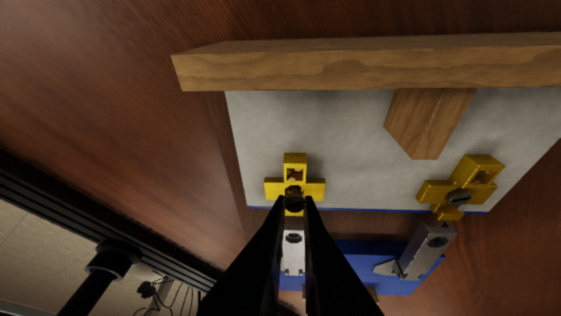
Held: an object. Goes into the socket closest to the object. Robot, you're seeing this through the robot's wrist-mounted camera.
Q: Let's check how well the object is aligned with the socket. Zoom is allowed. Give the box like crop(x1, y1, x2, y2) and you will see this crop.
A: crop(240, 150, 340, 250)
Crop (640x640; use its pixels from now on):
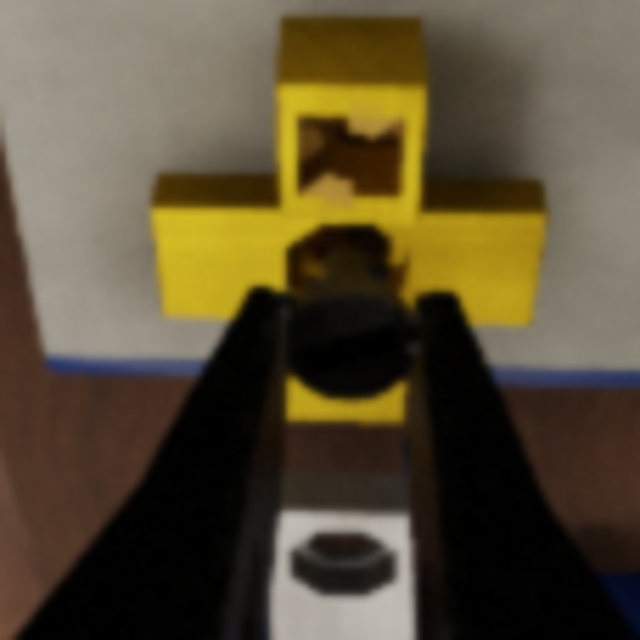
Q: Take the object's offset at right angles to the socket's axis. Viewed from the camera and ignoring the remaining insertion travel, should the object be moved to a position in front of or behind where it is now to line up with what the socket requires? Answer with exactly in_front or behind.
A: behind
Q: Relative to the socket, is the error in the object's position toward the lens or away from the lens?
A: Toward the lens
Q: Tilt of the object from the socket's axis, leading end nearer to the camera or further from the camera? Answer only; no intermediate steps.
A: Further
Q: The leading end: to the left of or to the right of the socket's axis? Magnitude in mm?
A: 0.0 mm
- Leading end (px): (346, 260)
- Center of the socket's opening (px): (346, 268)
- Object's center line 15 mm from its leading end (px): (349, 331)
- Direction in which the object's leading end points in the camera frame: [0.05, -0.37, 0.93]
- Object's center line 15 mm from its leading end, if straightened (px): (346, 355)
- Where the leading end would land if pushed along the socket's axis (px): (346, 257)
